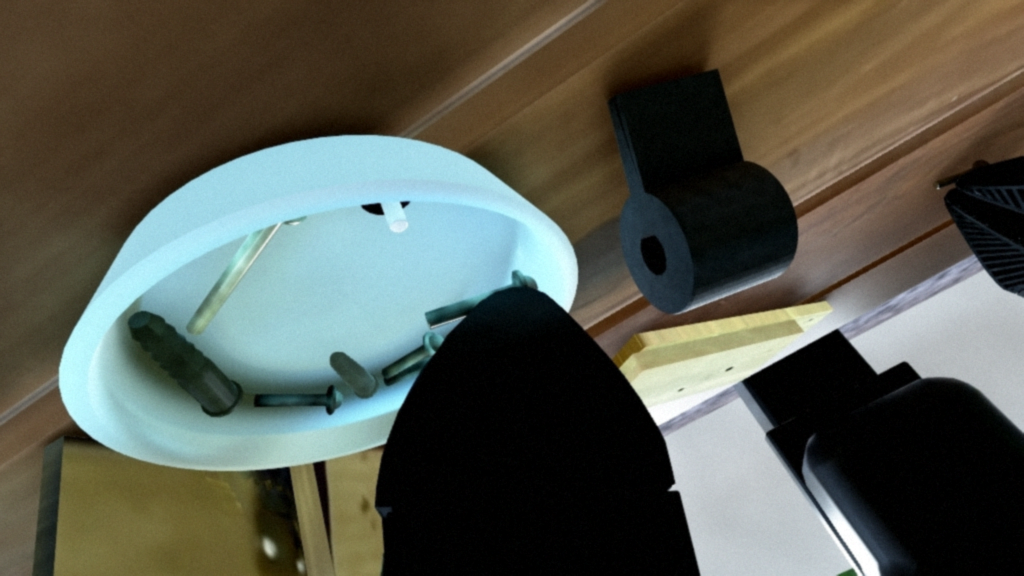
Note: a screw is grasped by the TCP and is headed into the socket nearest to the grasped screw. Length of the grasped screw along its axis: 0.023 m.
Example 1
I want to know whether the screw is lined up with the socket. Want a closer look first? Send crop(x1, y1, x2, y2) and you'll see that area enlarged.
crop(290, 30, 710, 450)
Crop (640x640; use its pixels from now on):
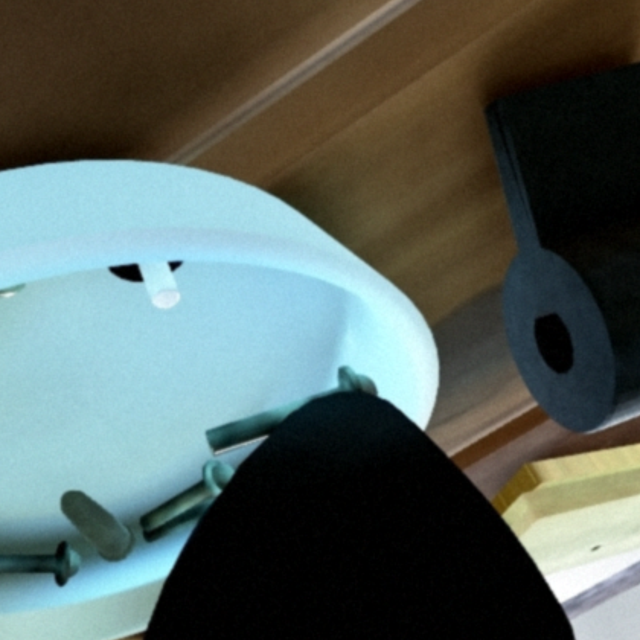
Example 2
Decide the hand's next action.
Shift the screw 1.7 mm down in the image. Then push it straight in.
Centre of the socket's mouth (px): (553, 341)
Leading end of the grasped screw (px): (375, 388)
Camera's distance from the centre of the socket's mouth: 11.2 cm
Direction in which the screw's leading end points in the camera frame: [0.92, -0.31, 0.24]
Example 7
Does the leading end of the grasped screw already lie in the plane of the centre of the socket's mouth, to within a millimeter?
No
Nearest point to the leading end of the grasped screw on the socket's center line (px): (379, 400)
